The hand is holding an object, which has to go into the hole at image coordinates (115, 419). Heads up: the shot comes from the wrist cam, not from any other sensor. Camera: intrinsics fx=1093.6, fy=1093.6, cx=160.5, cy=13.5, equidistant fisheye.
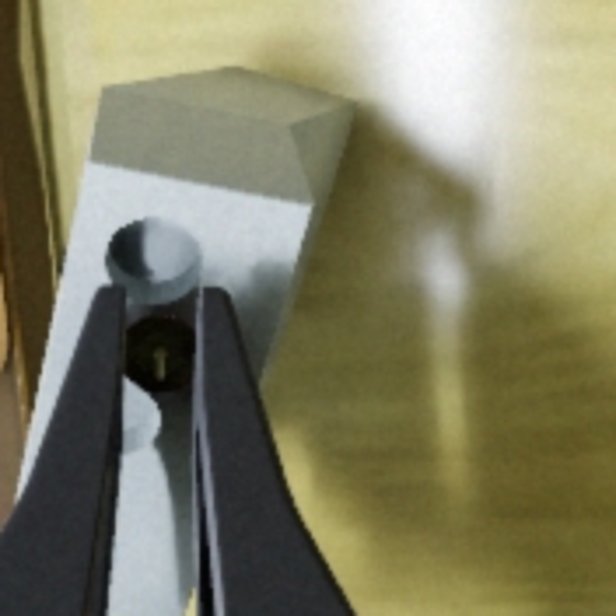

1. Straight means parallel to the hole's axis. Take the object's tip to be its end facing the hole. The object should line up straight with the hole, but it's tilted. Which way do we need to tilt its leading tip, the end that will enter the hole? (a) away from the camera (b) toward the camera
b
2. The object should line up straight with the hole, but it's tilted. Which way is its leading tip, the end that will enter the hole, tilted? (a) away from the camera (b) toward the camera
a
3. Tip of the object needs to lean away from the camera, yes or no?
No
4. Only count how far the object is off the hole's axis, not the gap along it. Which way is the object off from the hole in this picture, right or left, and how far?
Right, 5.7 mm
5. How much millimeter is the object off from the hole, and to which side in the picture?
5.7 mm to the right
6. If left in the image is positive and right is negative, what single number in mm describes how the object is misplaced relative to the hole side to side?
-5.7 mm
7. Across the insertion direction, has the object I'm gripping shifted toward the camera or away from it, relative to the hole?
It has shifted toward the camera.
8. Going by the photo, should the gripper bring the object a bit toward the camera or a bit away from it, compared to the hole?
A bit away from the camera, 14.0 mm.
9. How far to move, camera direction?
14.0 mm away from the camera.
